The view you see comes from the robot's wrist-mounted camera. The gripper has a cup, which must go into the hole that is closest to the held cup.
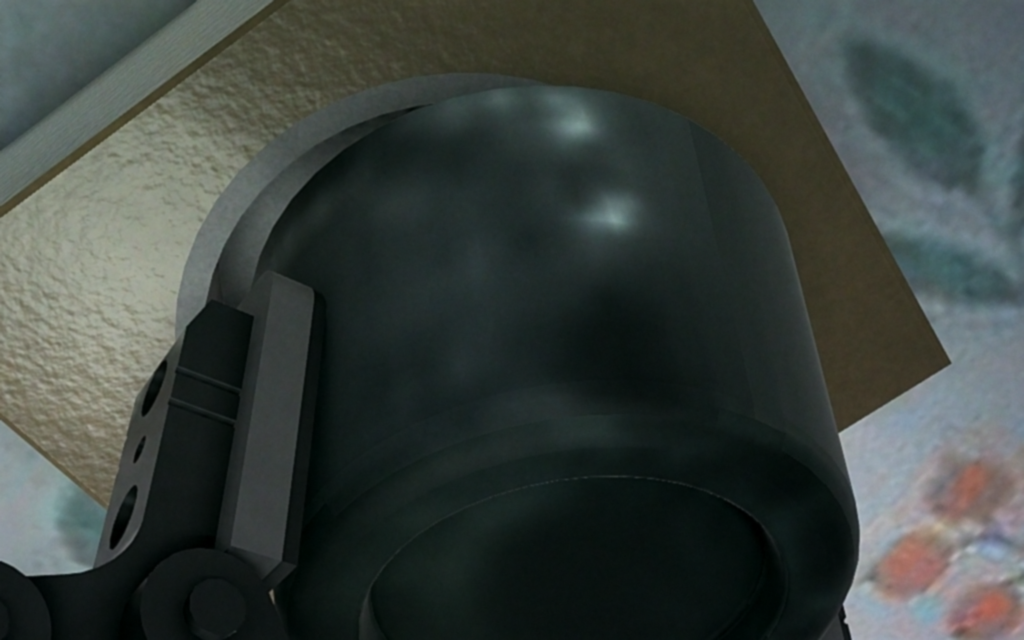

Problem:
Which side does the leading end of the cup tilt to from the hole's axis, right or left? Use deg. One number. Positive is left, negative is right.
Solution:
-5
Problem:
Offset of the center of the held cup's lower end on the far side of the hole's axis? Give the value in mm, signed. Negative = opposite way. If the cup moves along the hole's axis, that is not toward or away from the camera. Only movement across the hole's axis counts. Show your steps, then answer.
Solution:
Leading end at (525, 325), hole at (461, 344)
Gap along the axis ≈ 13.4 mm
Pushed straight in, it lands at (511, 284)
Its miss has a component of 44.3 px to the near side
Scale that way ≈ 5.63 px/mm
Offset = 44.3 / 5.63 = 7.9 mm
So: -7.9
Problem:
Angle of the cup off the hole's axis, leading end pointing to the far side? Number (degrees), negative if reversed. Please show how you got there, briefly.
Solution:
If it were straight, the cup would be seen about 30° from end-on
It's seen about 41° from end-on
Its back end leans 41 - 30 = 11° to the far side, so its leading end points to the near side
So: -11
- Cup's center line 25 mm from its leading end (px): (547, 453)
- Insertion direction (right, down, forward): [-0.15, -0.47, 0.87]
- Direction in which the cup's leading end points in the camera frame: [-0.10, -0.65, 0.75]
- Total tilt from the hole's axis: 13°
